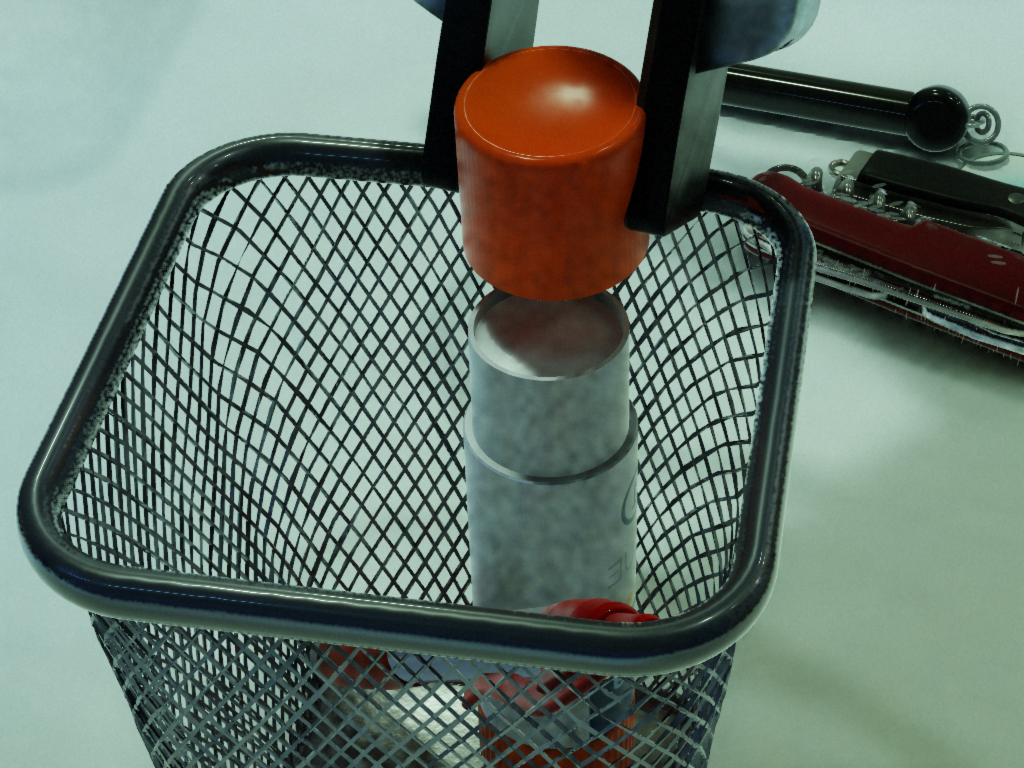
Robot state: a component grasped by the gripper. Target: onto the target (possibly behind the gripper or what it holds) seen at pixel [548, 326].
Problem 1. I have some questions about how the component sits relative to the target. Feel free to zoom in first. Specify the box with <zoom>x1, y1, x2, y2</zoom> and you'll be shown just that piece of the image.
<zoom>200, 20, 690, 510</zoom>
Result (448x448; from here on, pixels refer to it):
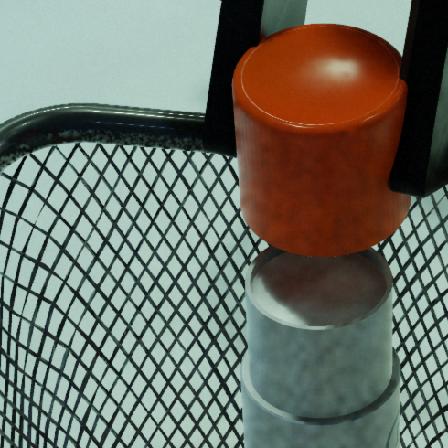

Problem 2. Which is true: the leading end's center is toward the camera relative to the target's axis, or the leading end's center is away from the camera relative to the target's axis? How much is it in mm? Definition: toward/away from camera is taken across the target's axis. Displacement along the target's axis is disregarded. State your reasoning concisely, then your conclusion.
Leading end at [325, 199], target at [318, 279]
Gap along the axis ≈ 10.1 mm
Pushed straight on, it lands at [326, 248]
Its miss has a component of 31.0 px away from the camera
Scale that way ≈ 4.0 px/mm
Offset = 31.0 / 4.0 = 7.8 mm
Answer: away, 7.8 mm

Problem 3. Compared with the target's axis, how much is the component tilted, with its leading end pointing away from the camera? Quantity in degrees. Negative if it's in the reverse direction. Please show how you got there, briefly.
Leading end at [325, 199]
20 mm back along its center line: [321, 101]
If it were straight, that would be at [324, 96]
The difference has a component of 4.8 px toward the camera
At about 3.83 px/mm, that's 4.8 / 3.83 = 1.3 mm
Its back end leans asin(1.3 / 20) = 4° that way, so its leading end points away from the camera
Answer: 4

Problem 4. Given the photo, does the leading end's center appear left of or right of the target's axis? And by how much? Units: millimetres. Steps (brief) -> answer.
Leading end at [325, 199], target at [318, 279]
Gap along the axis ≈ 10.1 mm
Pushed straight on, it lands at [326, 248]
Its miss has a component of 7.7 px right
Scale that way ≈ 6.22 px/mm
Offset = 7.7 / 6.22 = 1.2 mm
Answer: right, 1.2 mm
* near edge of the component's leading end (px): [326, 258]
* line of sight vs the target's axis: 50°
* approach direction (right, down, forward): [0.02, 0.74, 0.67]
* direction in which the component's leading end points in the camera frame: [0.04, 0.70, 0.71]
